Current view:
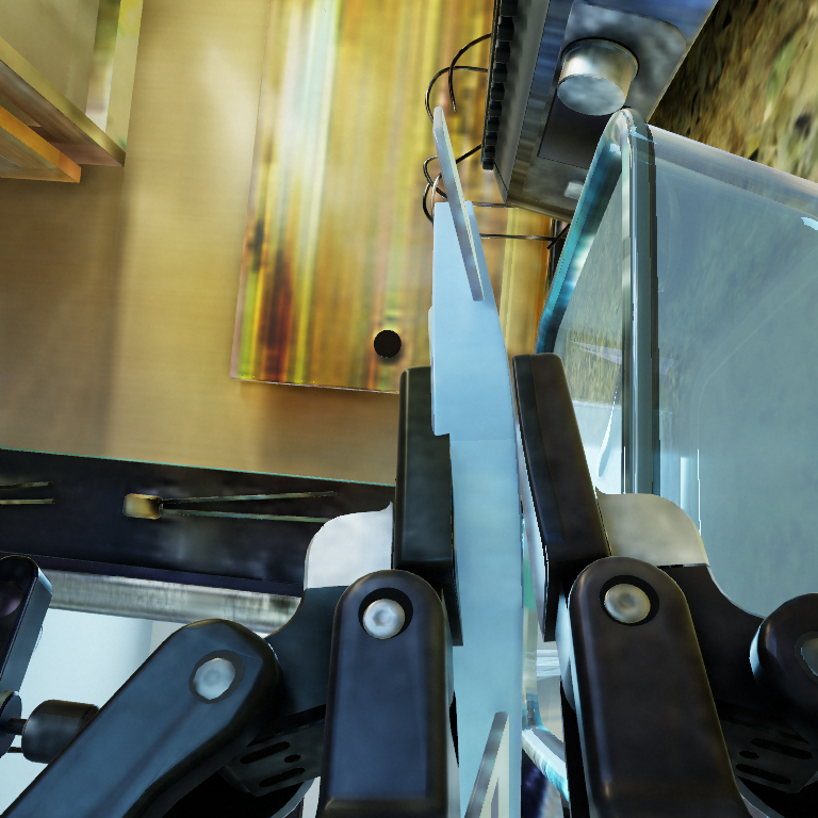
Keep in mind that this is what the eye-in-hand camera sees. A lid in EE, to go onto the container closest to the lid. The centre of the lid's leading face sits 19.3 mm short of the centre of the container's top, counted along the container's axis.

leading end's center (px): [487, 541]
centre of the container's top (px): [554, 475]
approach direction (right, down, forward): [0.99, 0.09, -0.06]
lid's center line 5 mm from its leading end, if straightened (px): [470, 540]
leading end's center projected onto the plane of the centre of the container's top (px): [556, 548]
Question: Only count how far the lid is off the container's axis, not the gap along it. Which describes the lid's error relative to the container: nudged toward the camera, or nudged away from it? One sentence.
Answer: It's nudged toward the camera.
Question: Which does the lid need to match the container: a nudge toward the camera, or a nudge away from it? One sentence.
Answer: It needs a nudge away from the camera.
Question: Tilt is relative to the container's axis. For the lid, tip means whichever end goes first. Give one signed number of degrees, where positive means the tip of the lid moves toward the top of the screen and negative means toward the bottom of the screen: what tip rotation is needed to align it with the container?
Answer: -7
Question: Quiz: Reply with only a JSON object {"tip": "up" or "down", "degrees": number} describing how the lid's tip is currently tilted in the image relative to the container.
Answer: {"tip": "up", "degrees": 7}
